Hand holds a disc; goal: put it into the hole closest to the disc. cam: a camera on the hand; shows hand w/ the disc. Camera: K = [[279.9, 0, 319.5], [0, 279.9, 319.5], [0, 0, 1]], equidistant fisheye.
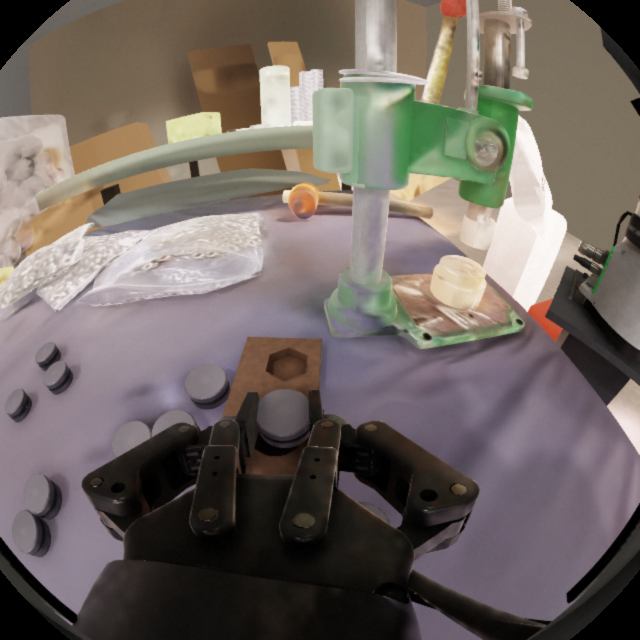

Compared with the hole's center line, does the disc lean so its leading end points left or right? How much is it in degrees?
left, 1°
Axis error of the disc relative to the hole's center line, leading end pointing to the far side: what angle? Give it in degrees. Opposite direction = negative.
-3
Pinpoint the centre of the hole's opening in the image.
[276, 431]
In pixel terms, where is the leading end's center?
[285, 425]
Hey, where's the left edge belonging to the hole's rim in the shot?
[249, 436]
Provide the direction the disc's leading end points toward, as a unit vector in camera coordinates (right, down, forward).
[0.00, 0.81, 0.59]
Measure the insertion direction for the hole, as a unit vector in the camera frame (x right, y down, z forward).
[0.01, 0.78, 0.63]
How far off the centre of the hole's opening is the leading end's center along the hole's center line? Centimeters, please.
0.4 cm
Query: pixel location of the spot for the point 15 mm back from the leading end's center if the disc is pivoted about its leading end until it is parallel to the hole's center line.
[282, 412]
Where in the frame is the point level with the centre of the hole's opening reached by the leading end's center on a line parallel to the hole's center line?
[286, 428]
